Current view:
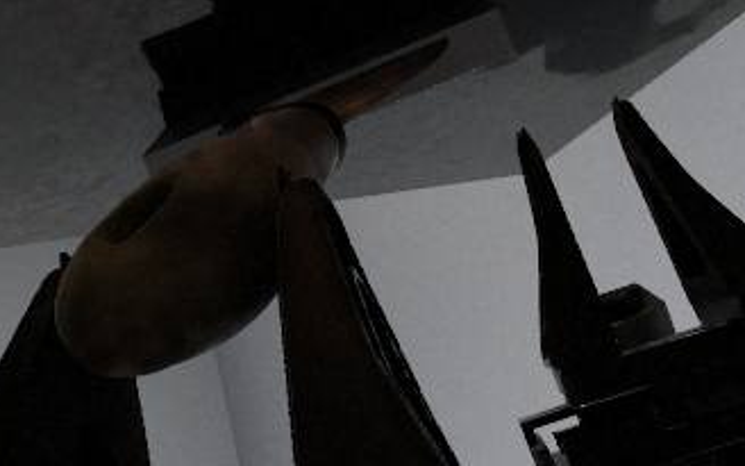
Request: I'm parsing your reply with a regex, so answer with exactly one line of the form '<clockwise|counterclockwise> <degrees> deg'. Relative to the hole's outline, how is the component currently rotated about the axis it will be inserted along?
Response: counterclockwise 2 deg

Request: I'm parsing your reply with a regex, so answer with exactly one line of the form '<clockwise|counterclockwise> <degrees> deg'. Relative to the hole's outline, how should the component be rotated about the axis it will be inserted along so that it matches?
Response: clockwise 2 deg

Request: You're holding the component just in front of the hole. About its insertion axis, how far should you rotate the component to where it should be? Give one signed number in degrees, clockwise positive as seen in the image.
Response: +2°

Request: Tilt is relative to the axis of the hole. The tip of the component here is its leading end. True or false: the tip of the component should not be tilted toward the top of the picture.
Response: False

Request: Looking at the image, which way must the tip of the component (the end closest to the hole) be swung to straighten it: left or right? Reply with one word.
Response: left

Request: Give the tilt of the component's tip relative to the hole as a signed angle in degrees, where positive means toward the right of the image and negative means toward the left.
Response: +5°
